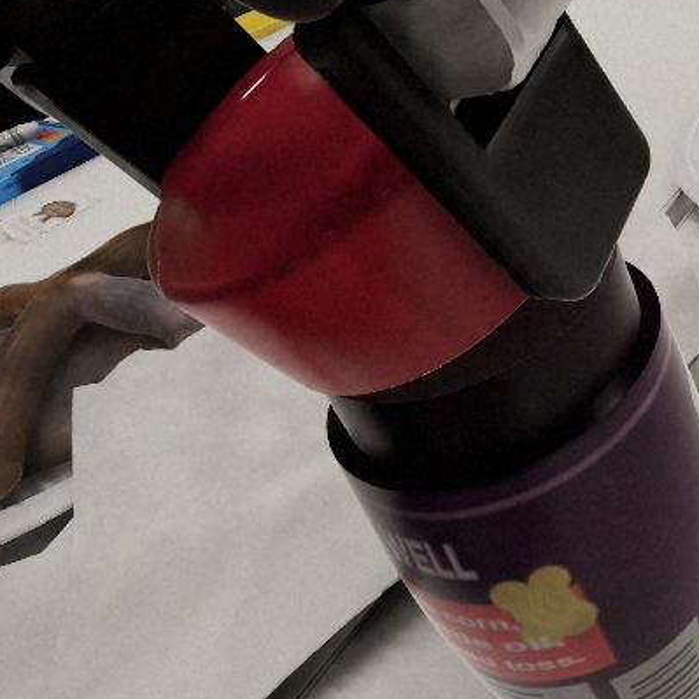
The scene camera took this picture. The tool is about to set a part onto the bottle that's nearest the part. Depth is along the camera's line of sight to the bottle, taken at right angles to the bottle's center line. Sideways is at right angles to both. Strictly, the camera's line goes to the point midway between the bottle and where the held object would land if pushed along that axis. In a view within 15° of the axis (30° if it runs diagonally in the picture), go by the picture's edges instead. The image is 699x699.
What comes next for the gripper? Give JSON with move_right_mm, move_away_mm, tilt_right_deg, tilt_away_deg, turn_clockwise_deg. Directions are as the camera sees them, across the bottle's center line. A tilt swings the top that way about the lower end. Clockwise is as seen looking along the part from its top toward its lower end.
{"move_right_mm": -0.2, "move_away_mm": -0.2, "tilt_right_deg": 18, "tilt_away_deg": 9, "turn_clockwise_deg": 0}
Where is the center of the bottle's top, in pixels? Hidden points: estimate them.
[463, 285]
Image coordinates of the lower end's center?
[432, 215]
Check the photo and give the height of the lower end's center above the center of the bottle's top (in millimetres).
11
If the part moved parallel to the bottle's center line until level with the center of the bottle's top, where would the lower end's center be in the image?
[465, 284]
